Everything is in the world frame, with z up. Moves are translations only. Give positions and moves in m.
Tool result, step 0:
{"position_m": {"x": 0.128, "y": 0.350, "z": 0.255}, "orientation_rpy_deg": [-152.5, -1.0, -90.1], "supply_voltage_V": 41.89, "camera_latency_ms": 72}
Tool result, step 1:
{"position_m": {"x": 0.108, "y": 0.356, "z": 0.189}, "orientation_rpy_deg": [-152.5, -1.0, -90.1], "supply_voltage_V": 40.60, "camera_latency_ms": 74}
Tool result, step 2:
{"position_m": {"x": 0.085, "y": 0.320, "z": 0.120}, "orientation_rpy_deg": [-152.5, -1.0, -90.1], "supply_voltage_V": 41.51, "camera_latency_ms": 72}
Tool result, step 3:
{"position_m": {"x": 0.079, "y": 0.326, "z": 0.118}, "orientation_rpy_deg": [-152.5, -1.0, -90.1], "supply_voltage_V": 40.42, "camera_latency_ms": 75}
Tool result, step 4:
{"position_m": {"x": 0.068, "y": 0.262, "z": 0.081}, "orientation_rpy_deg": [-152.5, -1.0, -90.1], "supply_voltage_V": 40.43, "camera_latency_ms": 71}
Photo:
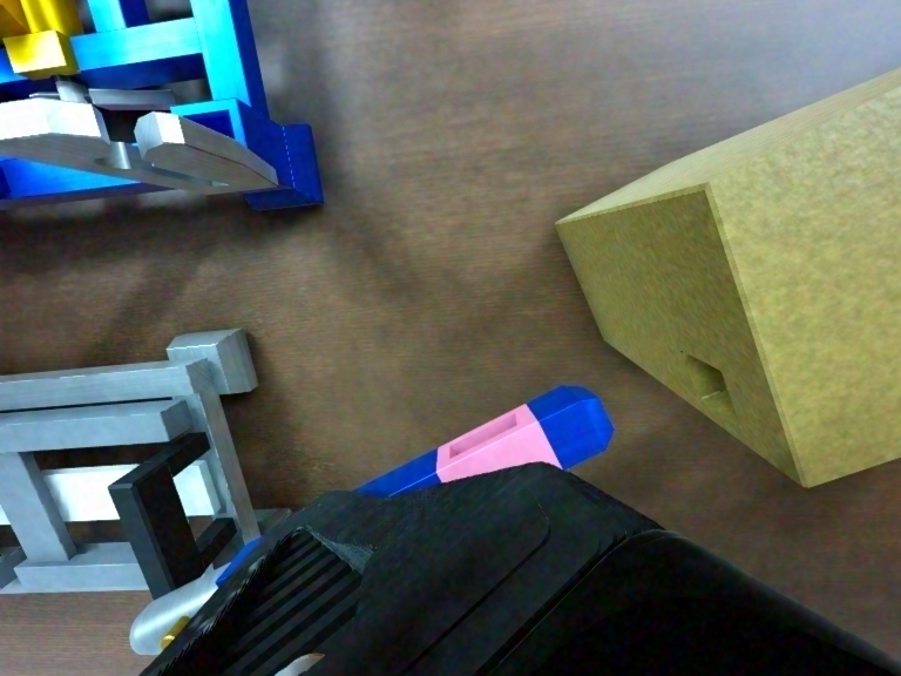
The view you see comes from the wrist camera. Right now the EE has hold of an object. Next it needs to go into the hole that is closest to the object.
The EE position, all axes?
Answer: {"x": 0.068, "y": 0.262, "z": 0.081}
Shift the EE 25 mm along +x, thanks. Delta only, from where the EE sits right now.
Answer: {"x": 0.025, "y": 0.000, "z": 0.000}
